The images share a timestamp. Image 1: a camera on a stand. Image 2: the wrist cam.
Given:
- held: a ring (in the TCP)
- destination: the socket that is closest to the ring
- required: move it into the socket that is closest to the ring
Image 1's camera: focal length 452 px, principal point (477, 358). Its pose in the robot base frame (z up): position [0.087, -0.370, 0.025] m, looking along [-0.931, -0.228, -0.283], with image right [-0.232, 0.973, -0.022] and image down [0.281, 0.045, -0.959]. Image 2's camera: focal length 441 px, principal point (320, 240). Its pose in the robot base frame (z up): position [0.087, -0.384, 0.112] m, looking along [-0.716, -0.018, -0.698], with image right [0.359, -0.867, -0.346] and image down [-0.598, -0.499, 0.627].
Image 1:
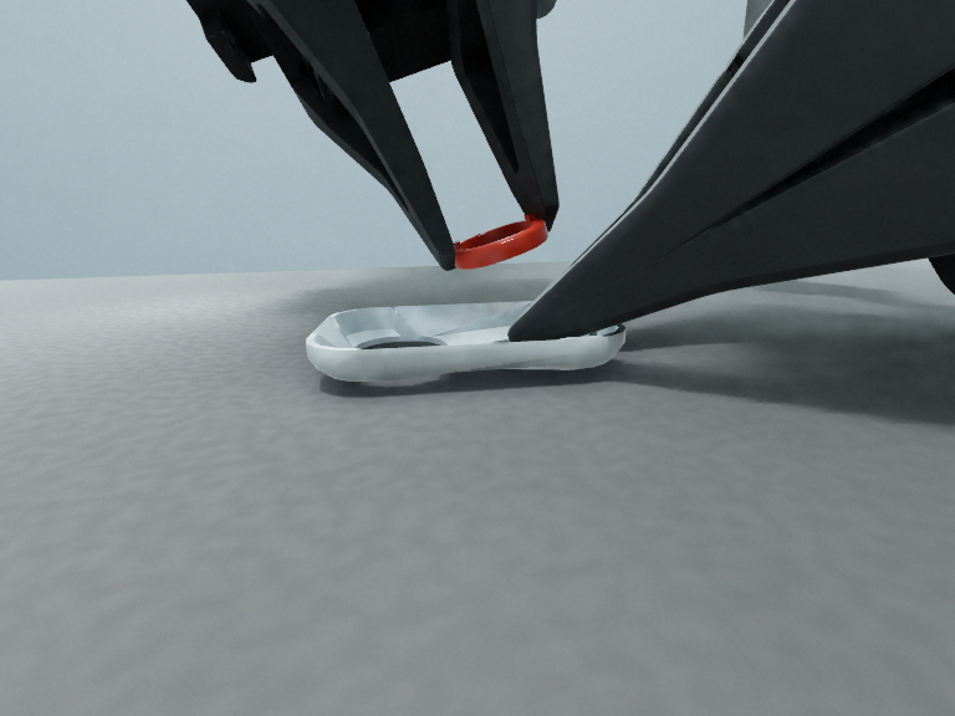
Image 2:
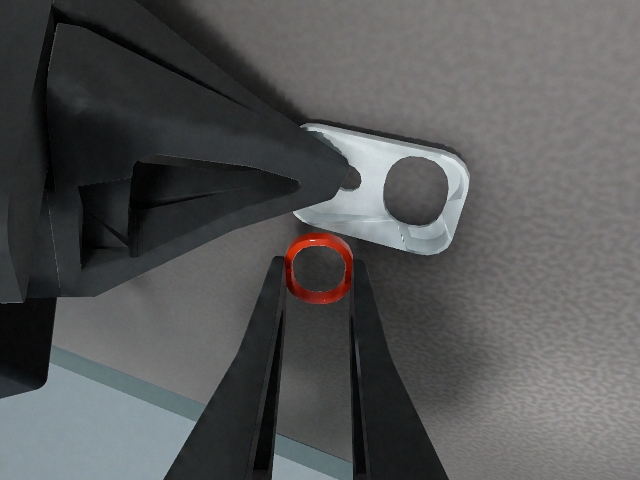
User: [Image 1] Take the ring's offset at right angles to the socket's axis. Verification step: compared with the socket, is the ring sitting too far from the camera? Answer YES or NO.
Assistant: YES

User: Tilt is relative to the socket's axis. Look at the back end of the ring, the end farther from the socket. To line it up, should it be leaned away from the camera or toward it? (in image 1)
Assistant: Away

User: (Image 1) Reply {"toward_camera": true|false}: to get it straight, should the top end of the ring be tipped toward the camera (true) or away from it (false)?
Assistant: {"toward_camera": false}

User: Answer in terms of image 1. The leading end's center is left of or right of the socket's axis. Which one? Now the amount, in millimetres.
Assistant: right, 7.5 mm

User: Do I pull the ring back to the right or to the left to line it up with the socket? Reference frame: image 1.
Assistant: left

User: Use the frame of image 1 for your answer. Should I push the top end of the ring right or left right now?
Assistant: Right

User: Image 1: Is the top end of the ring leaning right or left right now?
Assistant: Left

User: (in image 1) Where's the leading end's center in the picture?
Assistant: (500, 251)

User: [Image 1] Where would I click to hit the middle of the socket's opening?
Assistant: (465, 322)

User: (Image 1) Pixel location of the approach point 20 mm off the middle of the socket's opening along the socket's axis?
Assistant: (461, 209)

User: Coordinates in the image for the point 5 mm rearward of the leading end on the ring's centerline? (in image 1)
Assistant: (493, 230)

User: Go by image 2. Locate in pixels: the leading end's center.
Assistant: (318, 265)

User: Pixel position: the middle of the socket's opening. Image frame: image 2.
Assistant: (369, 193)

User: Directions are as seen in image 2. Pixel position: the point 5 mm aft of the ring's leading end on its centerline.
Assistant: (318, 276)

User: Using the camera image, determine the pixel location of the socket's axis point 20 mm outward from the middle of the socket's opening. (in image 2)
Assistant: (348, 235)

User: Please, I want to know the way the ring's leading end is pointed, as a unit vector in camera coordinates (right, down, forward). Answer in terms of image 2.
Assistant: [0.03, -0.64, 0.76]

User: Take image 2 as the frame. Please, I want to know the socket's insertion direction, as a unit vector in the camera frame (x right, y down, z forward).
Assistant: [0.35, -0.63, 0.70]

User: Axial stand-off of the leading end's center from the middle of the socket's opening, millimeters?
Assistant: 11.3 mm

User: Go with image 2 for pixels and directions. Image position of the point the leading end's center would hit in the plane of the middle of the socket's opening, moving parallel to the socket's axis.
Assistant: (330, 243)

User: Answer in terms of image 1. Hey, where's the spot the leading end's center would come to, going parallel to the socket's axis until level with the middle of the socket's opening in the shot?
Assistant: (500, 299)
